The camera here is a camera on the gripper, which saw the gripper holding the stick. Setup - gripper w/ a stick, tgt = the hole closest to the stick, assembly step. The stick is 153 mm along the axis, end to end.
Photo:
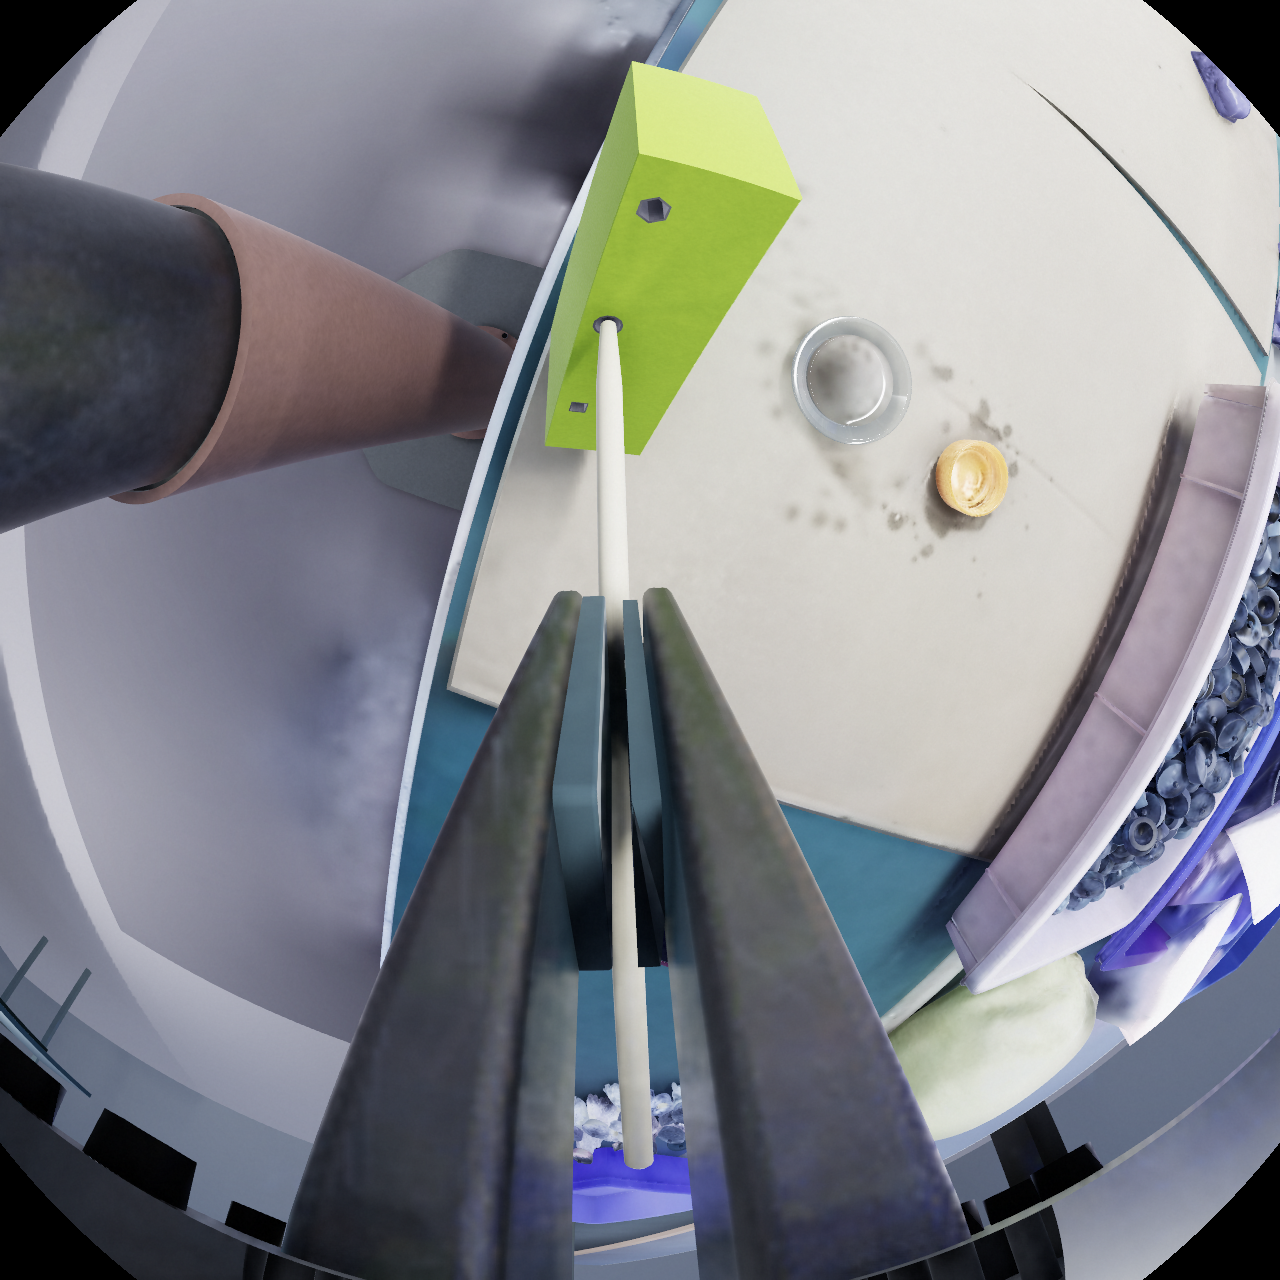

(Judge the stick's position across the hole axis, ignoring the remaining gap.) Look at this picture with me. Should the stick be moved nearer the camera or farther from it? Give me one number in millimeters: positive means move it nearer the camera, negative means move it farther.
-4.1 mm
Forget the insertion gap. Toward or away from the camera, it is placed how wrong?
Too much toward the camera
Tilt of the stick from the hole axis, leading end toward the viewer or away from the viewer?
Away
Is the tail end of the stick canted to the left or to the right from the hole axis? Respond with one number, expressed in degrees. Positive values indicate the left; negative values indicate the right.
0
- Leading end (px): (608, 324)
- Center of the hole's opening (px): (607, 325)
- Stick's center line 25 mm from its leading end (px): (609, 412)
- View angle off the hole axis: 46°
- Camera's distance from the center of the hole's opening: 12.9 cm
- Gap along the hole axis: 3.5 mm
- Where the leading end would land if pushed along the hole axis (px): (608, 313)
